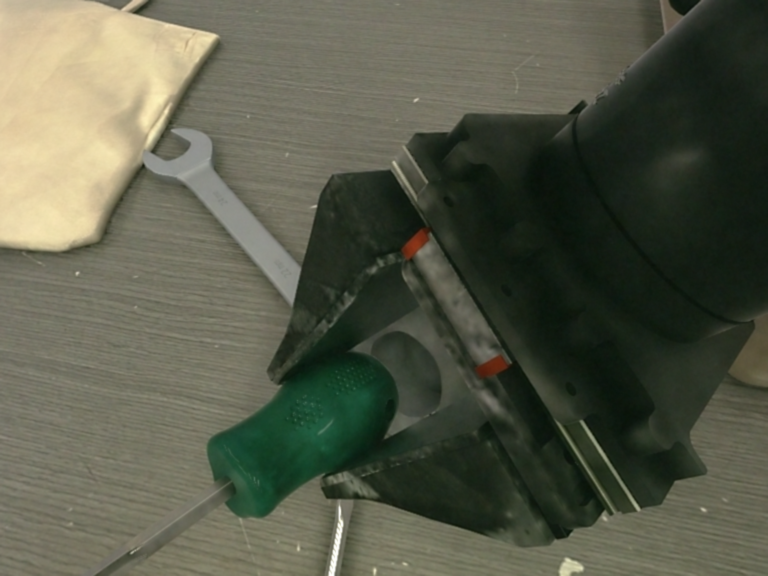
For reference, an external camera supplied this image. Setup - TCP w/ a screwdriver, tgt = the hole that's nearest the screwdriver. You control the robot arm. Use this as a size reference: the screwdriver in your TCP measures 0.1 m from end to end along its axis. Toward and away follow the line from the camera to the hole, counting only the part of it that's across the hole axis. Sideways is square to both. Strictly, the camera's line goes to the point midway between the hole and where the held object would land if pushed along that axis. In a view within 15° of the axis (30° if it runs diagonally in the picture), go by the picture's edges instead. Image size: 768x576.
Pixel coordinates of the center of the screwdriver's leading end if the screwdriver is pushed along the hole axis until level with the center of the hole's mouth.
(404, 365)
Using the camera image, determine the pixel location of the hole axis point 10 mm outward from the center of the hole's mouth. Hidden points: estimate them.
(387, 384)
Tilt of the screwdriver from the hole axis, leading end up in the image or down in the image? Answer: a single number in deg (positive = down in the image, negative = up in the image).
-3.5
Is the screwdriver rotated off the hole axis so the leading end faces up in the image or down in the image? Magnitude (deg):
up, 3.5°
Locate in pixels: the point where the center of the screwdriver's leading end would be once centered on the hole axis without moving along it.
(373, 393)
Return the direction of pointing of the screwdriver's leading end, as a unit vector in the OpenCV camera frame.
[0.63, -0.31, 0.71]
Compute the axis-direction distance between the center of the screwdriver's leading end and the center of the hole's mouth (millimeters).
18 mm
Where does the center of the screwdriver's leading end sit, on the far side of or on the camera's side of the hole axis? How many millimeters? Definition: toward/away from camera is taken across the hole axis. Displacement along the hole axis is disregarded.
camera's side, 3 mm
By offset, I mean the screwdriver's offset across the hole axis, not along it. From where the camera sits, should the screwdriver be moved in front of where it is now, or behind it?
behind
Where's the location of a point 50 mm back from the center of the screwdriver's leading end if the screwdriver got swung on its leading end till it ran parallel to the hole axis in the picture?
(256, 453)
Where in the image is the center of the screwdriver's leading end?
(373, 383)
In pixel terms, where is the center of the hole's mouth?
(404, 374)
